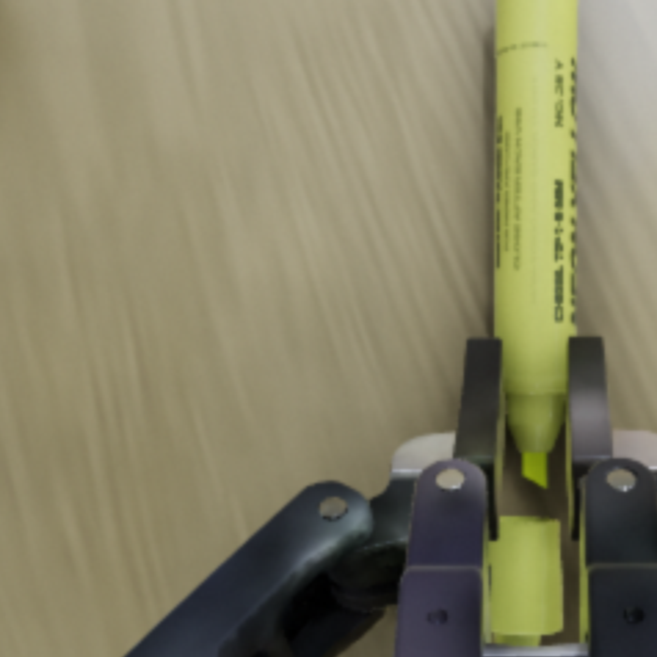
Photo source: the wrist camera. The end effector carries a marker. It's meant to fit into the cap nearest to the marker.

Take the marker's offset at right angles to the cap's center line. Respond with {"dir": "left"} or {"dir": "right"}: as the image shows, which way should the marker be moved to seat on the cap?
{"dir": "left"}
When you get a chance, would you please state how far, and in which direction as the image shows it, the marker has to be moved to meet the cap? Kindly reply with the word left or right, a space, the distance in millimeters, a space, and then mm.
left 2.9 mm
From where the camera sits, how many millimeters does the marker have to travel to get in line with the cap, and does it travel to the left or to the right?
2.9 mm, to the left
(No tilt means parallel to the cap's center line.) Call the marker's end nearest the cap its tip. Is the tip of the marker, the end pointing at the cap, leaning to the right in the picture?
Yes
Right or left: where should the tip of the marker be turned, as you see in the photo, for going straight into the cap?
left
